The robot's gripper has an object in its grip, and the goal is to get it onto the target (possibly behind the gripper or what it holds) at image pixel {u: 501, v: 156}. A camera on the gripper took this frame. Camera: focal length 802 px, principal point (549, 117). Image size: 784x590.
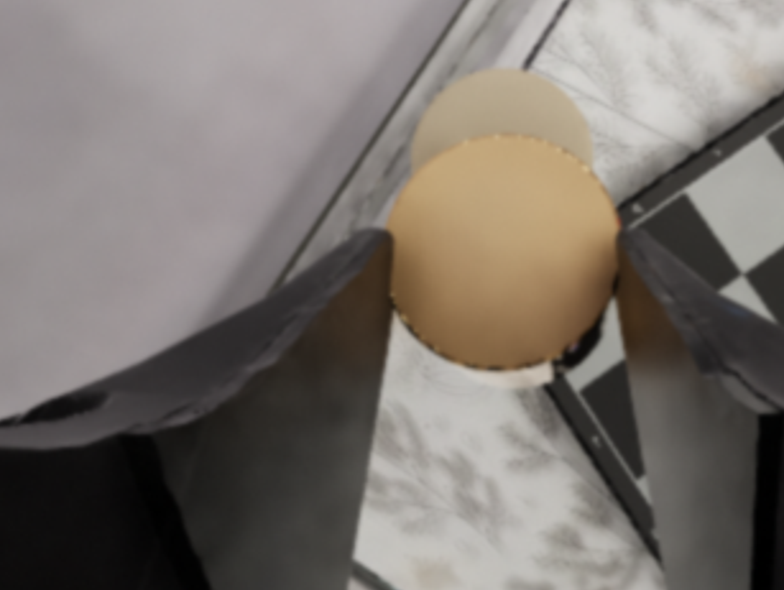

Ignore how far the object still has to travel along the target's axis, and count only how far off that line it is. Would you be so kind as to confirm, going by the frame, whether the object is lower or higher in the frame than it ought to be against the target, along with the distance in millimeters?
Lower, 28.9 mm

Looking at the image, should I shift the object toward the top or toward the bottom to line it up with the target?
Shift it toward the top of the image.

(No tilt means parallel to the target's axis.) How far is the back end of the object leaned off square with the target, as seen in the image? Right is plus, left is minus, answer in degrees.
-2°

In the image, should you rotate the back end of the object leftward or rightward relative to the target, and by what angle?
Rightward, 2°

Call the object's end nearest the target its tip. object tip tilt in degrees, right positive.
2

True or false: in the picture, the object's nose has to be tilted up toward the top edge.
True

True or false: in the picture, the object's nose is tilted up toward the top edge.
False

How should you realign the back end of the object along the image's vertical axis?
Tilt it down

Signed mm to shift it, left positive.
4.1 mm
